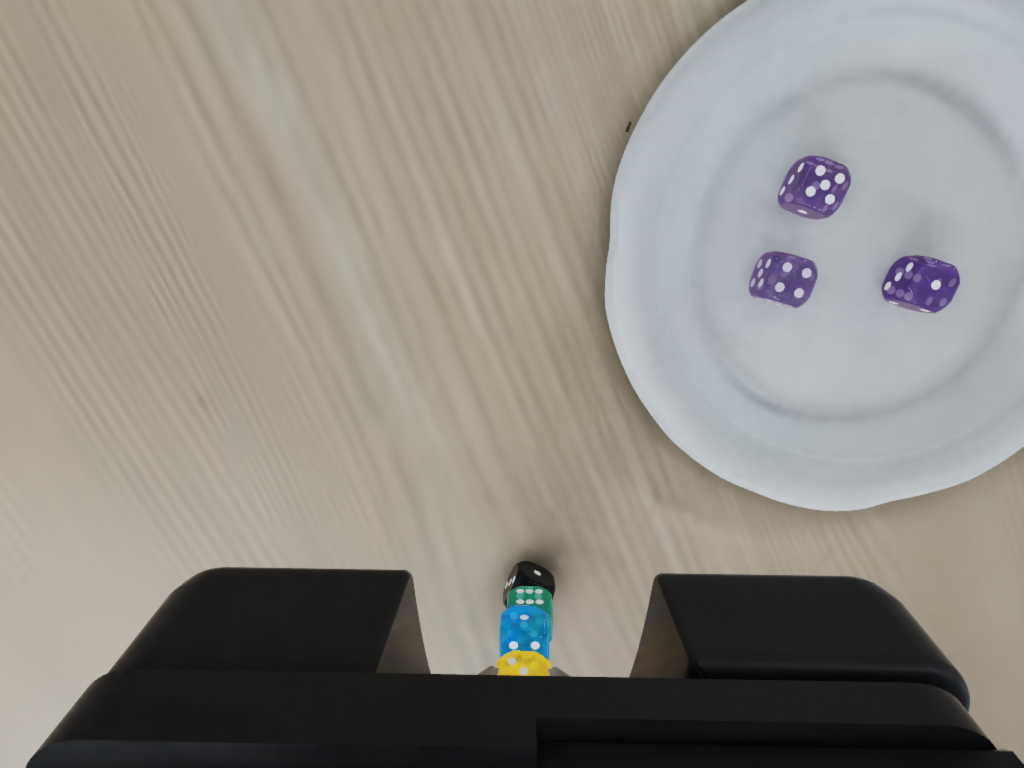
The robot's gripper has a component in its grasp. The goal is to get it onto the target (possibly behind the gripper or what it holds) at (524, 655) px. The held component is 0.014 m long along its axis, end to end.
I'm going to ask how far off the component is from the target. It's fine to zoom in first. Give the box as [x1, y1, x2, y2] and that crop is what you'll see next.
[450, 610, 590, 750]
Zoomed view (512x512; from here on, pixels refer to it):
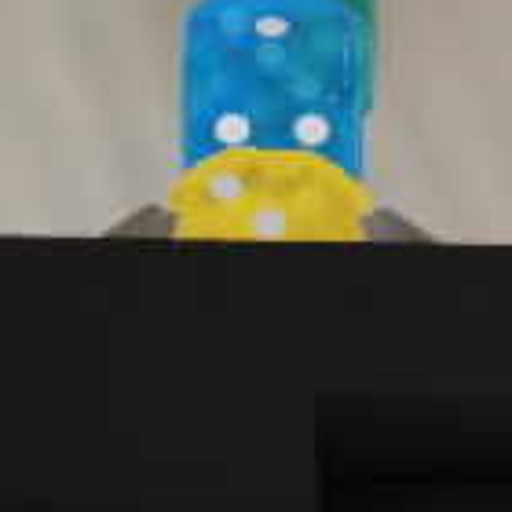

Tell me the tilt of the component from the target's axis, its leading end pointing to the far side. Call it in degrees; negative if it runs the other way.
-13

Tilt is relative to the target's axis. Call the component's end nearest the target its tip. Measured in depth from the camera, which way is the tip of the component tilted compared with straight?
Toward the camera

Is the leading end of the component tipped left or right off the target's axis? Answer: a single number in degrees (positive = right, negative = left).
1

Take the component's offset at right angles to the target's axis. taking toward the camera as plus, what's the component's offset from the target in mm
+1.8 mm

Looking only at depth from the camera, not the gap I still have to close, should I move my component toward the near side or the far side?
Toward the far side.

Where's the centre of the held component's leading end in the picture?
(266,209)

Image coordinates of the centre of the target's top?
(272,164)

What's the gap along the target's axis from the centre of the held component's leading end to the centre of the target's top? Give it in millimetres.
7.4 mm

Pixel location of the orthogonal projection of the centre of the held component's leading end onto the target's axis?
(273,231)

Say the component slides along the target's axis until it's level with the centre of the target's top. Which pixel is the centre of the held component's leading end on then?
(265,143)
